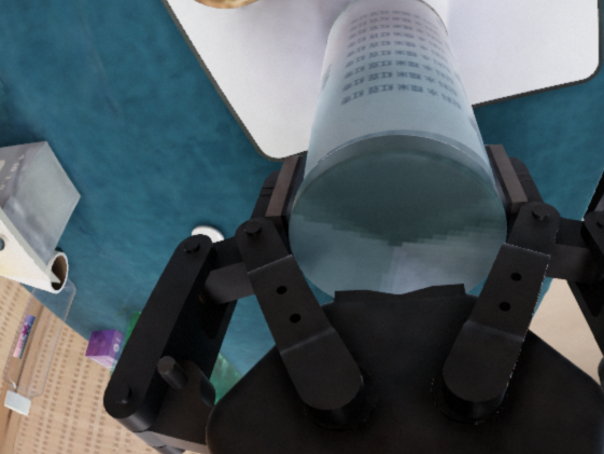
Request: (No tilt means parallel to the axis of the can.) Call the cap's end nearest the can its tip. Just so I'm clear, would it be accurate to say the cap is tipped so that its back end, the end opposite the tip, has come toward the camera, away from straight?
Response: Yes
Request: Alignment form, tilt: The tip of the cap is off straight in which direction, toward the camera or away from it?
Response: The tip is off straight by 10° away from the camera.
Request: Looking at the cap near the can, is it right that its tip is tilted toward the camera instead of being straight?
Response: No
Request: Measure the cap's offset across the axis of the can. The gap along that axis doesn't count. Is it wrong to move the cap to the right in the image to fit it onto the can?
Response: No
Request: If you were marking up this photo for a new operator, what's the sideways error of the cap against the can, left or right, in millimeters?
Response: Left, 1 mm
